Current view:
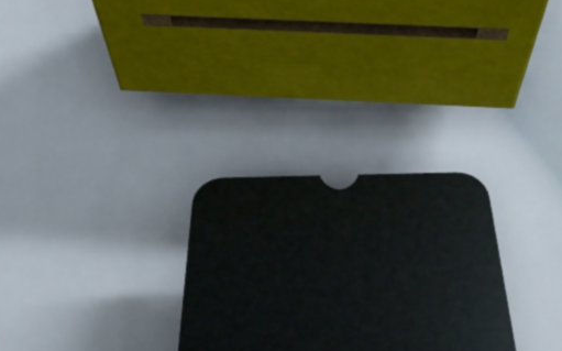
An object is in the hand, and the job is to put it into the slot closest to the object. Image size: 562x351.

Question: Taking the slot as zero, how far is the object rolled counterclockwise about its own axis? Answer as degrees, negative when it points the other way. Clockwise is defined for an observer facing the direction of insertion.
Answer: 1
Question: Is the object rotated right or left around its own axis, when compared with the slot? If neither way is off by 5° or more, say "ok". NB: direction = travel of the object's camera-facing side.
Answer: ok
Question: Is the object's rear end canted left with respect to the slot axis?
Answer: no
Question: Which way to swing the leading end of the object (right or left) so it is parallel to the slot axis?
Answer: right
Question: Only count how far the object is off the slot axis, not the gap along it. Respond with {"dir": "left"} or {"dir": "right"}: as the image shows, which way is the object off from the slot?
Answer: {"dir": "right"}
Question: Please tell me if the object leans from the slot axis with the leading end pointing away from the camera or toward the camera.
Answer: toward
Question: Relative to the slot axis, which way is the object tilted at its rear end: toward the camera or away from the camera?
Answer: away
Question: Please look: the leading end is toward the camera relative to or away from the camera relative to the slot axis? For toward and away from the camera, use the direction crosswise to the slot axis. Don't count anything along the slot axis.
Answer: away
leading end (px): [338, 176]
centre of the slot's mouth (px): [322, 27]
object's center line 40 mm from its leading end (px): [344, 333]
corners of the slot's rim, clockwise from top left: [170, 15], [478, 28], [475, 38], [172, 25]
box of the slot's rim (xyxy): [170, 15, 478, 38]
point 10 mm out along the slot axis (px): [320, 57]
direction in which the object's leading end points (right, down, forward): [-0.01, -0.80, 0.60]
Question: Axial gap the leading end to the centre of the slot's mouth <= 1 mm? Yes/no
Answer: no
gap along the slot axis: 24.8 mm
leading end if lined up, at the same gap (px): [316, 106]
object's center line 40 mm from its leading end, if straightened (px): [330, 330]
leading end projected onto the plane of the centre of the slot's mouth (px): [342, 100]
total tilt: 5°
